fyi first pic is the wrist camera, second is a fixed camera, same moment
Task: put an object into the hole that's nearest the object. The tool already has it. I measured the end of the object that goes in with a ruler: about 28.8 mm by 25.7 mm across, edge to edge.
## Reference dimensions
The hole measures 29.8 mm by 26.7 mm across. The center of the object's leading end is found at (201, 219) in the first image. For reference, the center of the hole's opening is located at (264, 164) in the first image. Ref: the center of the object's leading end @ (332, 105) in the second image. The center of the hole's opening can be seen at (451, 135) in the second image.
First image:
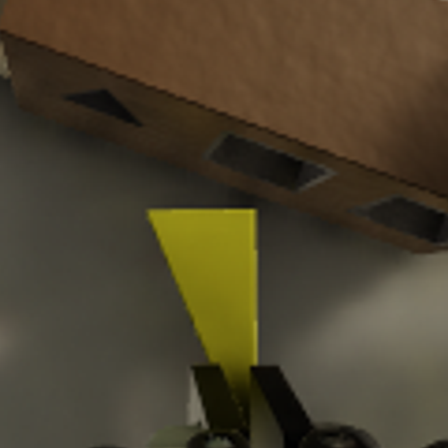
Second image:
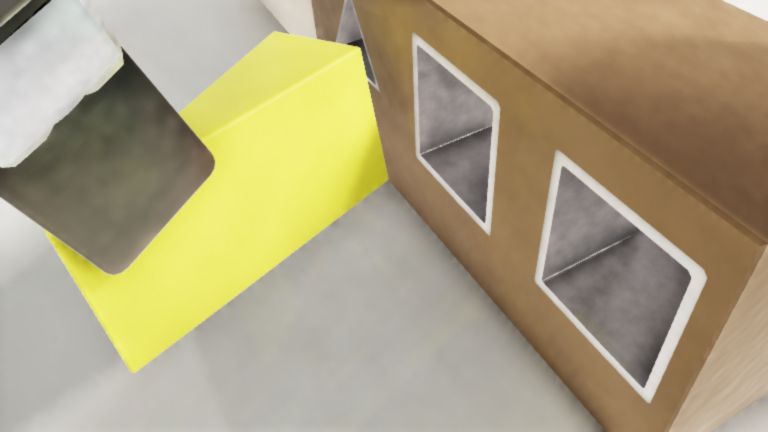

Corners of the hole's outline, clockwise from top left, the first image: (229, 133), (330, 171), (293, 190), (206, 158)
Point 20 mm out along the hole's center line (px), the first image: (238, 235)
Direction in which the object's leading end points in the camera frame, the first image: [0.00, -1.00, 0.00]
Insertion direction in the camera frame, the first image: [0.33, -0.94, -0.02]
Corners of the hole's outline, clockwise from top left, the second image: (416, 44), (493, 107), (485, 224), (419, 156)
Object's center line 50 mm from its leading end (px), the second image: (109, 240)
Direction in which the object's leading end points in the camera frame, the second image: [0.67, -0.52, 0.52]
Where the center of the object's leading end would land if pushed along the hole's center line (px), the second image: (420, 73)
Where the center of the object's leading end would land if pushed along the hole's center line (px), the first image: (228, 141)
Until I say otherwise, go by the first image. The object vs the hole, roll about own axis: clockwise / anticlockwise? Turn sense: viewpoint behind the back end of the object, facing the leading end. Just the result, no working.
Anticlockwise
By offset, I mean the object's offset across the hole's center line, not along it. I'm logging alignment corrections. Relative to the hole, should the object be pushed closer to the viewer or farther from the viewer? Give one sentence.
It should be pushed farther from the viewer.
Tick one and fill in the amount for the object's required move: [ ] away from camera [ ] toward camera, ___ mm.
Away from camera, 10.4 mm
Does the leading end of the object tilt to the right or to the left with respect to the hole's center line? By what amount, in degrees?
Left, 19.0°
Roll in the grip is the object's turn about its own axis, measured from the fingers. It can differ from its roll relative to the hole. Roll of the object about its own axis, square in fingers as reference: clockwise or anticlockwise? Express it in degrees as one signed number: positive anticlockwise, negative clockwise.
8.5
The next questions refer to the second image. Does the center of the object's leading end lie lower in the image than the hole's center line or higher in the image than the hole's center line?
Higher
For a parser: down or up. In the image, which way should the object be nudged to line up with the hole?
down
